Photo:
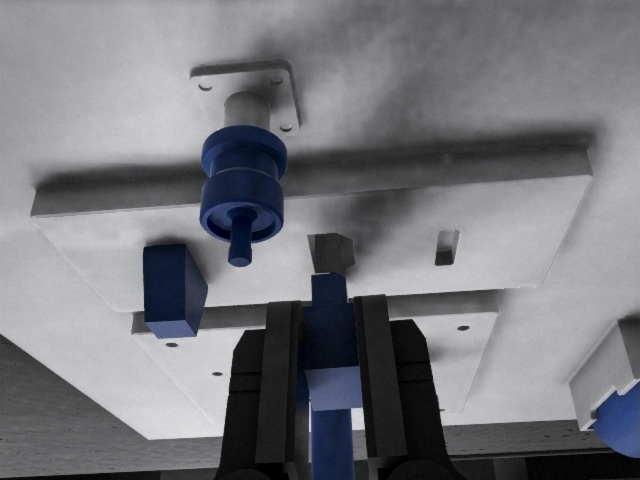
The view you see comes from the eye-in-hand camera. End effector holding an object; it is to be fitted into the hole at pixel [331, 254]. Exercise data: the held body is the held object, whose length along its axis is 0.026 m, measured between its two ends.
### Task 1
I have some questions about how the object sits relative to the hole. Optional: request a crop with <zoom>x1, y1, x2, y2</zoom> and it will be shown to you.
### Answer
<zoom>200, 170, 480, 450</zoom>
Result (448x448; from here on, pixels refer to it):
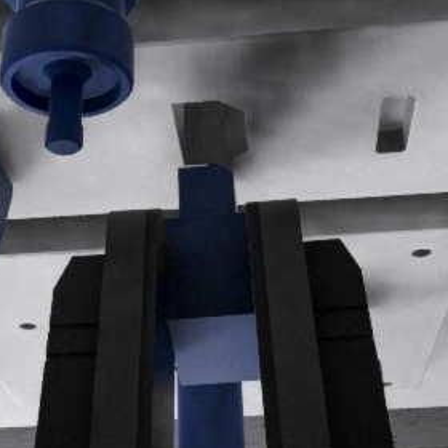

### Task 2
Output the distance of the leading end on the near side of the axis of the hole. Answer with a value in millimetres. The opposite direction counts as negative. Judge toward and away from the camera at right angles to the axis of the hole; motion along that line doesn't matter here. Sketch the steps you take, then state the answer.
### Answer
Leading end at (209, 196), hole at (211, 135)
Gap along the axis ≈ 4.9 mm
Pushed straight in, it lands at (208, 168)
Its miss has a component of 32.5 px to the far side
Scale that way ≈ 3.14 px/mm
Offset = 32.5 / 3.14 = 10.4 mm
=> -10.4

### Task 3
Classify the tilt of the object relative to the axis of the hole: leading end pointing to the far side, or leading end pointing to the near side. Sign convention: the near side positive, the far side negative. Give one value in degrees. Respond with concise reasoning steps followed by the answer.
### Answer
Leading end at (209, 196)
20 mm back along its center line: (215, 313)
If it were straight, that would be at (214, 321)
The difference has a component of 6.4 px to the near side
At about 2.35 px/mm, that's 6.4 / 2.35 = 2.7 mm
Its back end leans asin(2.7 / 20) = 8° that way, so its leading end points to the far side
=> -8
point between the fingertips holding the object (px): (209, 288)
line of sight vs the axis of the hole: 60°
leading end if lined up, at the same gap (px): (212, 165)
